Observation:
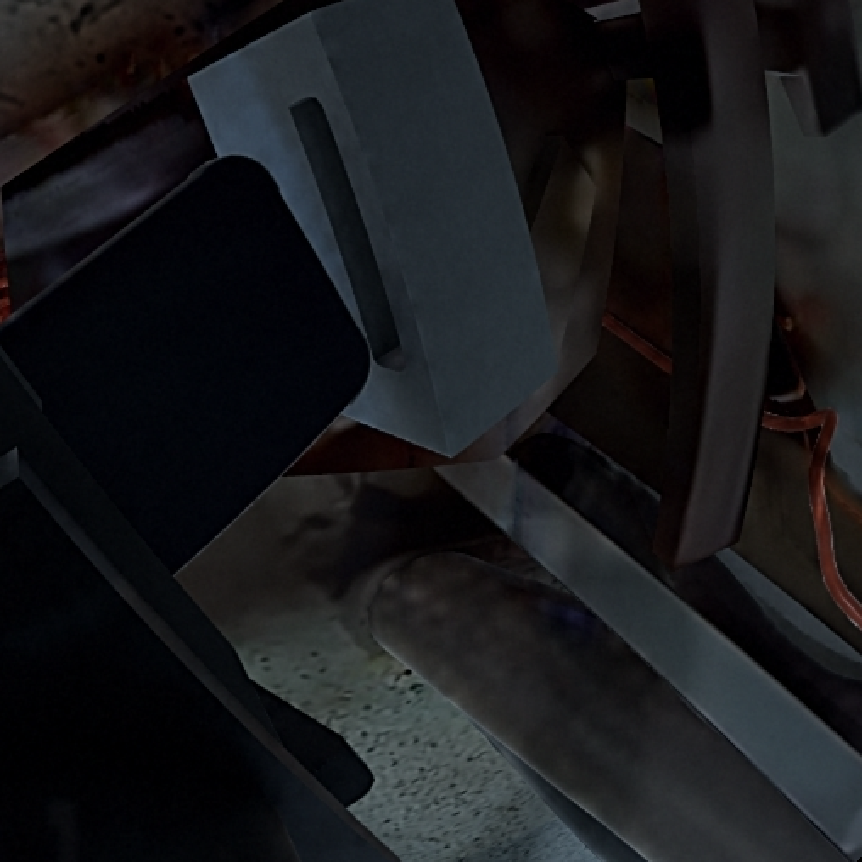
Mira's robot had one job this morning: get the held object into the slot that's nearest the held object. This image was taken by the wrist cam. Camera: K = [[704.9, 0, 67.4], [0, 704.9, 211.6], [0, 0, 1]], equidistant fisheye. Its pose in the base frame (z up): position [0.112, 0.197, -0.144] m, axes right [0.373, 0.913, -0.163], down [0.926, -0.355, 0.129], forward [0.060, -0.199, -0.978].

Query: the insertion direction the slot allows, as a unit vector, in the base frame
[0.00, 0.92, -0.40]

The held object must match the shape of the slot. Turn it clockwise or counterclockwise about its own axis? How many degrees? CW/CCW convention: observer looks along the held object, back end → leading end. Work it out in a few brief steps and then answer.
Across its leading end, its midline runs from [253, 160] to [364, 350]
Matched to the slot, that would run from [254, 160] to [364, 350]
So it's rolled about 0°
Final answer: 0 deg

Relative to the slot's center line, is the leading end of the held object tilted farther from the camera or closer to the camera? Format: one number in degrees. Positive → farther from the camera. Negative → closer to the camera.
3

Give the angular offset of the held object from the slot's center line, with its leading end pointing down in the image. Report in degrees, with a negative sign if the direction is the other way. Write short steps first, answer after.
Leading end at [313, 260]
50 mm back along its center line: [188, 374]
If it were straight, that would be at [161, 336]
The difference has a component of 46.1 px down in the image
At about 3.83 px/mm, that's 46.1 / 3.83 = 12.0 mm
Its back end leans asin(12.0 / 50) = 14° that way, so its leading end points up in the image
Final answer: -14
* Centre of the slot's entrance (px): [352, 239]
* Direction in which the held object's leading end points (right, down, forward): [0.77, -0.56, 0.30]
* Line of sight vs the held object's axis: 59 deg
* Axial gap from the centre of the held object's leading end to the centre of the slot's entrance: 14.6 mm
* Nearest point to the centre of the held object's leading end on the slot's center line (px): [313, 259]
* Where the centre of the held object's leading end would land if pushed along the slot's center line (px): [351, 239]
